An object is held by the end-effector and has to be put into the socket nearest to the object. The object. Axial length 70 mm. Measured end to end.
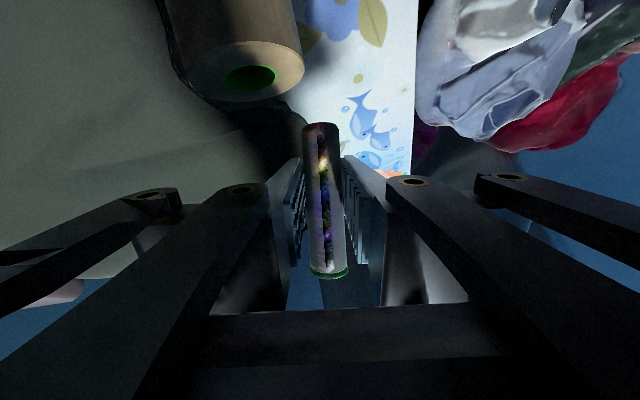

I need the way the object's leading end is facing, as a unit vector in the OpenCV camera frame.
[-0.05, -1.00, -0.07]
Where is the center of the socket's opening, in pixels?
[251, 80]
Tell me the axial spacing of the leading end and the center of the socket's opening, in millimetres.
20.4 mm
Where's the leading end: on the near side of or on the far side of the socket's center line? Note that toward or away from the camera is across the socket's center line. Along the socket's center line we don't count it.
Far side
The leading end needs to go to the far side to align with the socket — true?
No
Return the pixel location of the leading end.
[319, 127]
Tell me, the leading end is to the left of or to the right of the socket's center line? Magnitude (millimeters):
Right, 23.8 mm
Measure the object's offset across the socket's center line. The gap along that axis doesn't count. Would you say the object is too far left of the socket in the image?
No
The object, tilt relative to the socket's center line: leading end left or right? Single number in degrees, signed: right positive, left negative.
9.9
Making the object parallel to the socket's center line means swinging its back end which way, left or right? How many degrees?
Right, 9.9 degrees
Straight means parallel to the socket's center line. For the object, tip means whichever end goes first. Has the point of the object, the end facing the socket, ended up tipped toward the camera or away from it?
Away from it
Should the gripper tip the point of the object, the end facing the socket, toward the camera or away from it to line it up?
Toward the camera
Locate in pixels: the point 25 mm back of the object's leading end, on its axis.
[322, 180]
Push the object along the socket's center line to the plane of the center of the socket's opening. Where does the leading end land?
[309, 82]
